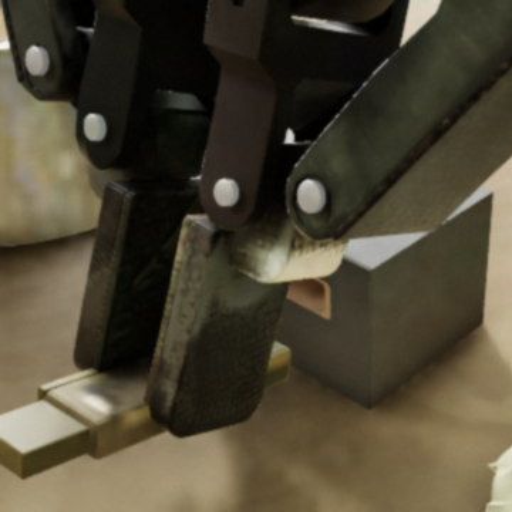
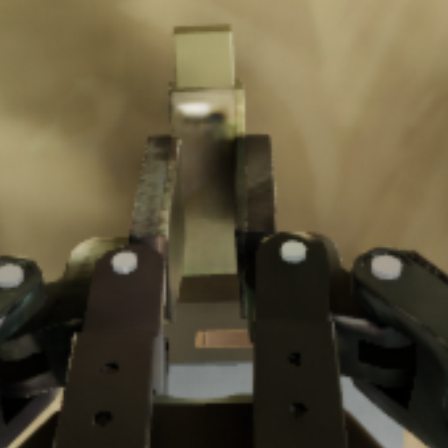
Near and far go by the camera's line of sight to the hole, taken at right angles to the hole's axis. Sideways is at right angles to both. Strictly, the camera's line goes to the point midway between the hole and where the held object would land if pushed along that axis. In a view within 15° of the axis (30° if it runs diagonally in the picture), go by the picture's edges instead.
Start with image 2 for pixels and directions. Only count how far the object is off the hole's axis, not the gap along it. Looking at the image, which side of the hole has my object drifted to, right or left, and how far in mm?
Left, 4.8 mm

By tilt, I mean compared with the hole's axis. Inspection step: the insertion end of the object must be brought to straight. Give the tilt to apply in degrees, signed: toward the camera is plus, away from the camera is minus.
13°

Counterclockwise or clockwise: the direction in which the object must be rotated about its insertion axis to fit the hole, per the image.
clockwise

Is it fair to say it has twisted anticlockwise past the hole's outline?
Yes

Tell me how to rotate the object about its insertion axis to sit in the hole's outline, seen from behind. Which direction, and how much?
Clockwise, 3 degrees

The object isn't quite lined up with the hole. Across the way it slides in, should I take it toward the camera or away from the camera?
toward

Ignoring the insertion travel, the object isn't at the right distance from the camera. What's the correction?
Bring it closer to the camera.

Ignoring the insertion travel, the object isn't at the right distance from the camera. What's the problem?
It's too far from the camera.

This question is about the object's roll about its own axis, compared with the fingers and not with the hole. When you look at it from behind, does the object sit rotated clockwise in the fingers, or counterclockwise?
counterclockwise

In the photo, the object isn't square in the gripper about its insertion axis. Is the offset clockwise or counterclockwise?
Counterclockwise

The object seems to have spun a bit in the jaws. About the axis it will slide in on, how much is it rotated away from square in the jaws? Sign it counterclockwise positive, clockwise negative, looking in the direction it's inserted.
3°
